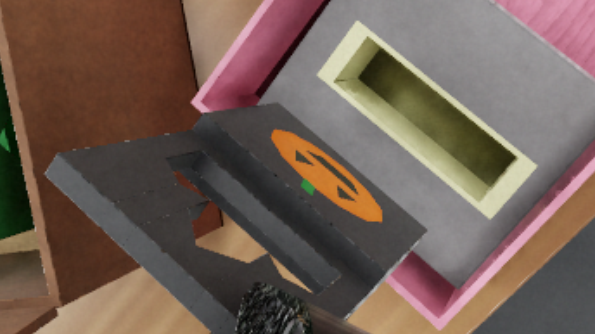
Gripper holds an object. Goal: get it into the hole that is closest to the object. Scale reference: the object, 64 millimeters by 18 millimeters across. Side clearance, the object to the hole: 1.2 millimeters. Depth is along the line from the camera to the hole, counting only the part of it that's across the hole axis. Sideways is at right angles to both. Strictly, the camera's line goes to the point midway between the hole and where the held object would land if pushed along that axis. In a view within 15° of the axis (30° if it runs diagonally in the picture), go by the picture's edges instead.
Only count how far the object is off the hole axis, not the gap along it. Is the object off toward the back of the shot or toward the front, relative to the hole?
Toward the back
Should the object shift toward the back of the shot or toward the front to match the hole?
Toward the front
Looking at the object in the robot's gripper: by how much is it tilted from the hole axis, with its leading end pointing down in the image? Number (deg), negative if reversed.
+1
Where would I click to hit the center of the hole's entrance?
[423, 118]
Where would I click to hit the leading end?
[335, 185]
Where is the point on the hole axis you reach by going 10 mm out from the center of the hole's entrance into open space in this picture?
[417, 121]
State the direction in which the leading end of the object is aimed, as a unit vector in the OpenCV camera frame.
[0.34, -0.12, 0.93]
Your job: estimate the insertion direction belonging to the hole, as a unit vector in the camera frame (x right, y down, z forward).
[0.33, -0.14, 0.93]
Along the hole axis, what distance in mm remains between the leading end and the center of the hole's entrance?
Can't tell exactly when looking along the axis: about 25 to 53 mm. A side view would help.
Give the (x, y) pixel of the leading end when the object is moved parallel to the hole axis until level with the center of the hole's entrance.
[359, 171]
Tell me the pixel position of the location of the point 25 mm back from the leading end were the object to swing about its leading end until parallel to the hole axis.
[309, 200]
